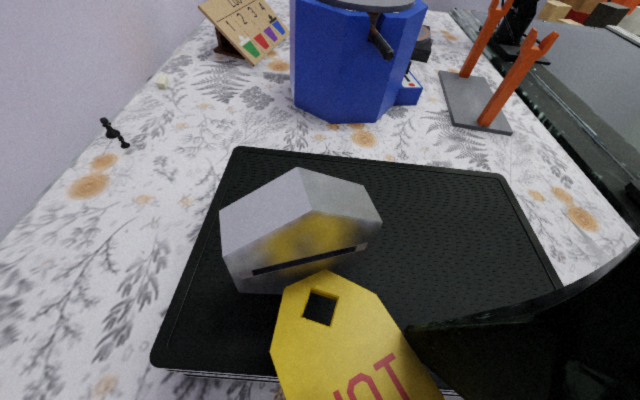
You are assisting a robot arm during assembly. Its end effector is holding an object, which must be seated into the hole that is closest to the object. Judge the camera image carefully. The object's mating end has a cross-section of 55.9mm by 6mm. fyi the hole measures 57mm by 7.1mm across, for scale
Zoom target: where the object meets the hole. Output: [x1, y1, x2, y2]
[200, 170, 430, 400]
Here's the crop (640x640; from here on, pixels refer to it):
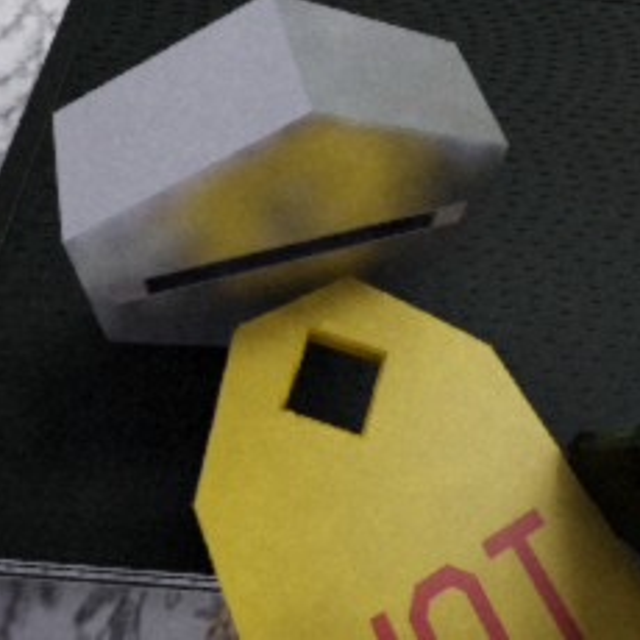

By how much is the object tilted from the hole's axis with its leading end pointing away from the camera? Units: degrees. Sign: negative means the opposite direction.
3

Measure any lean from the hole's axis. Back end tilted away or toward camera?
toward

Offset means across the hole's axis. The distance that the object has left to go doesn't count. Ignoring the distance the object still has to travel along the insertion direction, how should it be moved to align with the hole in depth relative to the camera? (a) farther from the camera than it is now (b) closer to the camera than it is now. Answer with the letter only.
b

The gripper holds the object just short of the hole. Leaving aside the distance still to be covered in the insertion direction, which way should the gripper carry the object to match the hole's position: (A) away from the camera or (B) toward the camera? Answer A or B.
B

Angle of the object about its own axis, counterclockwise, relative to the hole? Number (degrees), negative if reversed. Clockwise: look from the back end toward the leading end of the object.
2

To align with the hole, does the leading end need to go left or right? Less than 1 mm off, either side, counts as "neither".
right

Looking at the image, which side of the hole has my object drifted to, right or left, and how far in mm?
Left, 4 mm

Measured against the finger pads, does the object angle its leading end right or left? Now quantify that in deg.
4 deg right
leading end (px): [293, 306]
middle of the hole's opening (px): [297, 251]
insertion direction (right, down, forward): [-0.29, -0.77, 0.58]
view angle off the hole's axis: 66 deg
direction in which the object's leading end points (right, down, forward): [-0.46, -0.67, 0.58]
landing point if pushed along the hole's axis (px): [289, 291]
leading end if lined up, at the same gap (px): [302, 267]
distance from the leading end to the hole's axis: 19 mm
